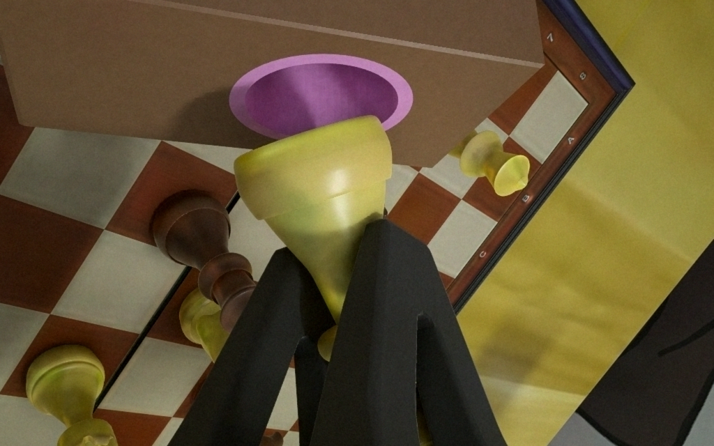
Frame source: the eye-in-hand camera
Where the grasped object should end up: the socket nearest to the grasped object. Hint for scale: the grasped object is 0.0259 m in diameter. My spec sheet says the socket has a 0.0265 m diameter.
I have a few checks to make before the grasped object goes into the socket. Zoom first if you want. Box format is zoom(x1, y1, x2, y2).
zoom(140, 0, 480, 340)
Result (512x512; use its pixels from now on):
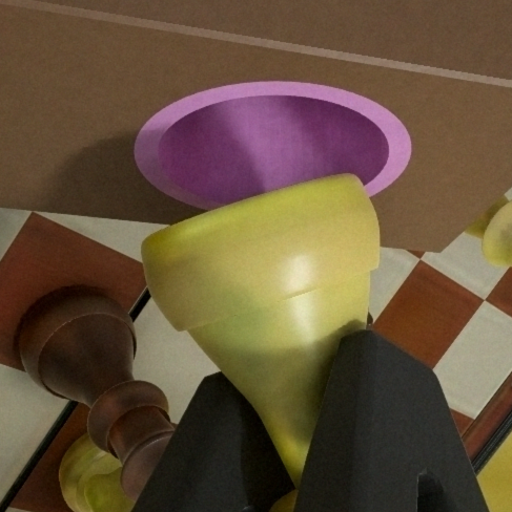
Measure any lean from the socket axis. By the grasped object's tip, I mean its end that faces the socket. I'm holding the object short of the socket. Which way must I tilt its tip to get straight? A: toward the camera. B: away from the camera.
B
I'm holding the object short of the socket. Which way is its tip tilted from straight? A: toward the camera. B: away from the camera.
A
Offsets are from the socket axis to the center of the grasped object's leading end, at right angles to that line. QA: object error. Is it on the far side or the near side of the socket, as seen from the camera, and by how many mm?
Near side, 4.2 mm
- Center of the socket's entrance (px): (273, 157)
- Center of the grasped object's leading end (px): (248, 207)
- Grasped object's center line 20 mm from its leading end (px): (305, 381)
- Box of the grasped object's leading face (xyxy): [137, 170, 358, 242]
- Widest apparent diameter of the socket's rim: 232 px
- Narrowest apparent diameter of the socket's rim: 113 px
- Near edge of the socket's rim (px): (274, 95)
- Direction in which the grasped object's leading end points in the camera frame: [-0.31, -0.95, -0.07]
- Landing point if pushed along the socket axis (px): (247, 139)
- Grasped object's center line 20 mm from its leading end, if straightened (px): (251, 384)
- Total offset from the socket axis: 5.1 mm
